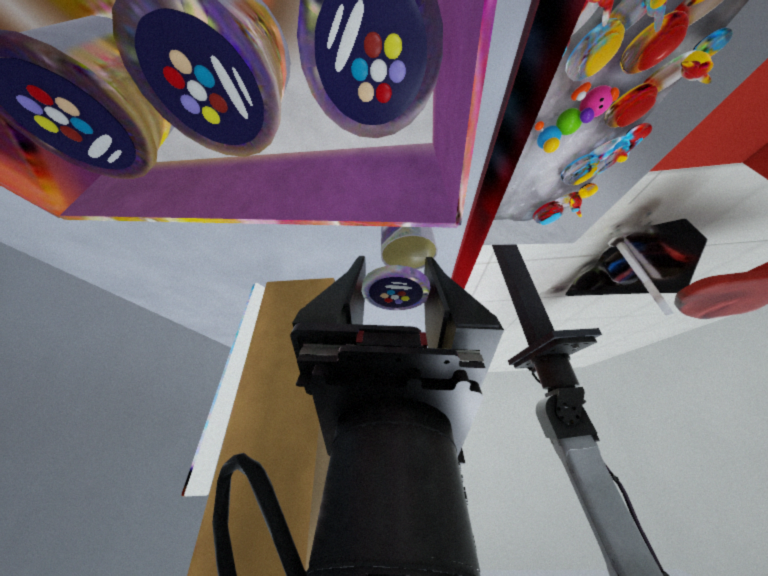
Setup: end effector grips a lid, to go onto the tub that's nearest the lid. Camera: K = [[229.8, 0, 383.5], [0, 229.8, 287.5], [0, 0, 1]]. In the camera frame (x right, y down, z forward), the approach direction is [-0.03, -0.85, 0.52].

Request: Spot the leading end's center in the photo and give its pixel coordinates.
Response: [395, 287]

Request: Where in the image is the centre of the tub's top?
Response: [409, 255]

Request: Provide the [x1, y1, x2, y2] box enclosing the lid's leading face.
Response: [362, 265, 430, 305]

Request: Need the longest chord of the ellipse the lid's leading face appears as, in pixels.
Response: 68 px

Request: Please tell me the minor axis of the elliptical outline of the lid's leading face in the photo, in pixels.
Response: 40 px

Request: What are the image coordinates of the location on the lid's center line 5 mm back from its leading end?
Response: [395, 293]

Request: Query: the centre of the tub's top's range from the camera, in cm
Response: 18.1 cm

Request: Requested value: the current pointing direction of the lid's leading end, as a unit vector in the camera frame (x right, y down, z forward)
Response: [0.05, -0.81, 0.58]

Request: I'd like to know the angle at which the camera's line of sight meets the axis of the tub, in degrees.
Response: 51 degrees

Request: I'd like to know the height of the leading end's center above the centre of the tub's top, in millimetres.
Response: 28.8 mm

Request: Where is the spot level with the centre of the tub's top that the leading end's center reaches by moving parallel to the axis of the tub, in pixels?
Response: [393, 255]

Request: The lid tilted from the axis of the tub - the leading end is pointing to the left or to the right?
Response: right

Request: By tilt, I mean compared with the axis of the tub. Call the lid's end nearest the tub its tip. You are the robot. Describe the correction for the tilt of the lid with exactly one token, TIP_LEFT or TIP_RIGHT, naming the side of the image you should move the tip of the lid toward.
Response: TIP_LEFT

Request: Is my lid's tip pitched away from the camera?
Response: Yes.

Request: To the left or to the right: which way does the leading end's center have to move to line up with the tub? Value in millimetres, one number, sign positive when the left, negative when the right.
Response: -11.9

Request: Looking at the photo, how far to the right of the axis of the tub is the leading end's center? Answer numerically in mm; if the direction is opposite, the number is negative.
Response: -11.9

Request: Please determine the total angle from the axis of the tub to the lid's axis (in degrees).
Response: 6 degrees
